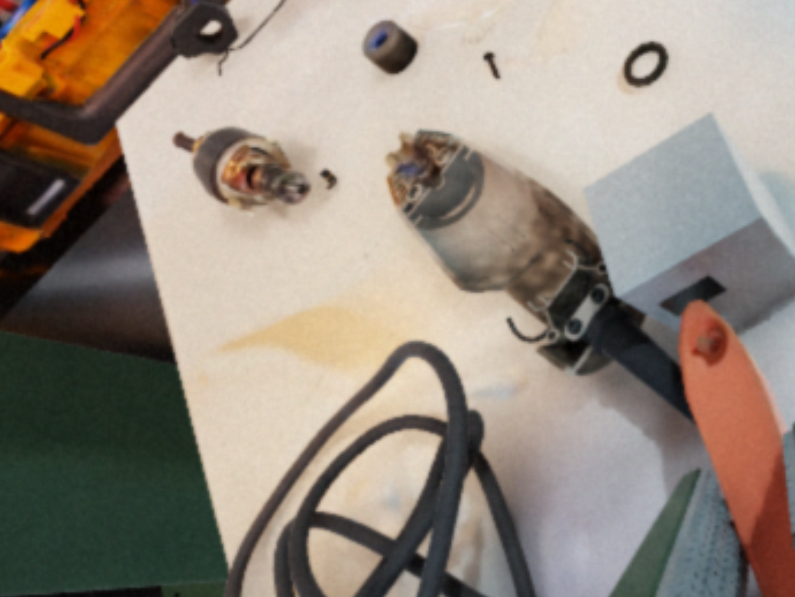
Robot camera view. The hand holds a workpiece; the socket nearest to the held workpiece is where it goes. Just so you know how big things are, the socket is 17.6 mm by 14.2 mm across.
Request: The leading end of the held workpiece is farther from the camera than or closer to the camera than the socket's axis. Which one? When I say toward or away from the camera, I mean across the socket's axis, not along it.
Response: farther
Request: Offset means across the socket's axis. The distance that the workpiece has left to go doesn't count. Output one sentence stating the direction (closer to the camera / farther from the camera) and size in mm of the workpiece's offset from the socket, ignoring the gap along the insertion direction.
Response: The workpiece is 4.0 mm farther from the camera.
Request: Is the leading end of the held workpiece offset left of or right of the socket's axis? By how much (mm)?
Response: right, 0.4 mm
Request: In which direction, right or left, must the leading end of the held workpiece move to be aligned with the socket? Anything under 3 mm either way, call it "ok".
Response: ok
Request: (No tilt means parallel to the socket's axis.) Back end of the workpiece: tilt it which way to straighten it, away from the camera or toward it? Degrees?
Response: Away from the camera, 13°
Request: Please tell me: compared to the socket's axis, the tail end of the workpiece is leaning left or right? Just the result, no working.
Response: left
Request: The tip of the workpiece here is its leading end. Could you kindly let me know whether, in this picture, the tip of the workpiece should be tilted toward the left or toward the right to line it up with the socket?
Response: The tip should be tilted toward the left.
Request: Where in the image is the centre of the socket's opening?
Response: (692, 296)
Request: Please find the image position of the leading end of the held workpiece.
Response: (699, 311)
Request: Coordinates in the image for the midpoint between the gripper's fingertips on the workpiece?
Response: (767, 498)
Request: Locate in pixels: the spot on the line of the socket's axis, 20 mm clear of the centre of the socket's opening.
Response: (716, 359)
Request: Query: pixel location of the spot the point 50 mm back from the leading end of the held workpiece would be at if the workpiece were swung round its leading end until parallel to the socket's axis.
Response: (766, 485)
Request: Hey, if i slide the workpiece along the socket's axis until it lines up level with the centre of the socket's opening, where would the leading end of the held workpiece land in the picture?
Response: (696, 301)
